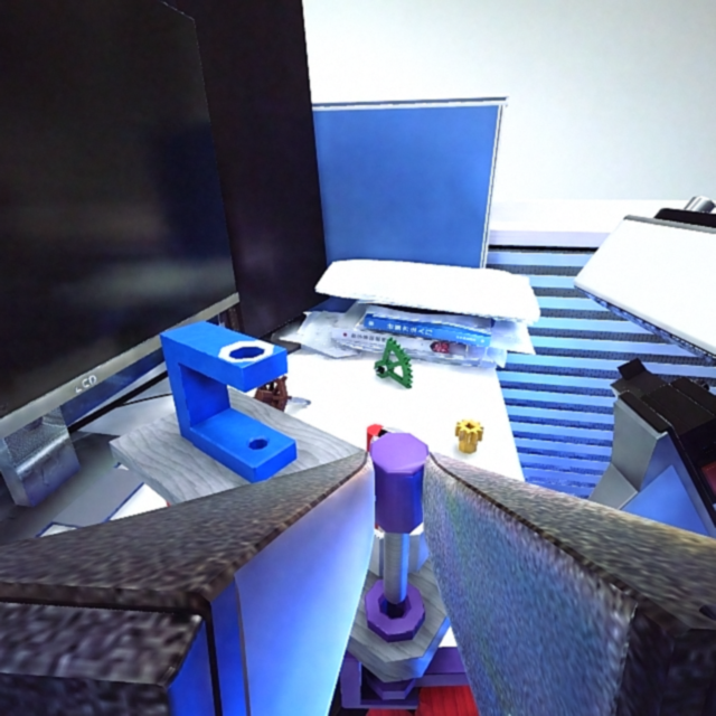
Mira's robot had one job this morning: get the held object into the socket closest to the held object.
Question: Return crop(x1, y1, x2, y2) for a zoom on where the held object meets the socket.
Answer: crop(330, 510, 460, 640)
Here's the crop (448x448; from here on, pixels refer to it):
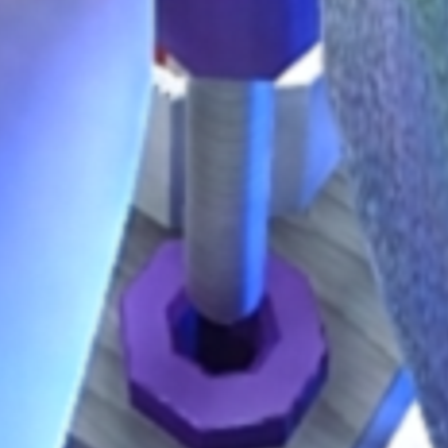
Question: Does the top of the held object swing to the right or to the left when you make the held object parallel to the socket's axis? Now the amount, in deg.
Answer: Right, 0.5°
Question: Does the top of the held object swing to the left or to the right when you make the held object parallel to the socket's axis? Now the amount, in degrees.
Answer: Right, 0.5°
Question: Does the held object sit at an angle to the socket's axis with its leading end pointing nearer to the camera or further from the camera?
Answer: Further
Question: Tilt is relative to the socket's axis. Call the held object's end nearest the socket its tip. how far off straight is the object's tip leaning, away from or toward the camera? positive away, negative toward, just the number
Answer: +7.8°
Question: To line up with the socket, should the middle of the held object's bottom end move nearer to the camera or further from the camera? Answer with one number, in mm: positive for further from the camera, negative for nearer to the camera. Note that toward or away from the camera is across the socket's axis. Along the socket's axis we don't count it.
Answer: -0.6
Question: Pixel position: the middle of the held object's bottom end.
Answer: [222, 303]
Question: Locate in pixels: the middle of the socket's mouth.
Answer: [222, 323]
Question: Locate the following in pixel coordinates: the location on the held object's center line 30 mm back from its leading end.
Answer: [229, 98]
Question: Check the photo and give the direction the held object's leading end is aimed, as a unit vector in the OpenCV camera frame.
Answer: [0.03, 0.85, 0.53]
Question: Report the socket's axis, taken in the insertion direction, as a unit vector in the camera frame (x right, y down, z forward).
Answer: [0.00, 0.91, 0.41]
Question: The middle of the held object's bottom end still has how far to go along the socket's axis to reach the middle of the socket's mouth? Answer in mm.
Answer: 1.9 mm
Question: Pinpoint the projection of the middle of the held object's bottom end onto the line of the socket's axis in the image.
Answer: [223, 308]
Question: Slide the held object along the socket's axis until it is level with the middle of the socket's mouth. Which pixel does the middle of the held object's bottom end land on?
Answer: [222, 317]
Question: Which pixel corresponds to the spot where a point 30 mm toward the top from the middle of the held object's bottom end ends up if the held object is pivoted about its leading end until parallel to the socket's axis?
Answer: [234, 56]
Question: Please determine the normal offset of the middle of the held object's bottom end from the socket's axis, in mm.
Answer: 0.6 mm
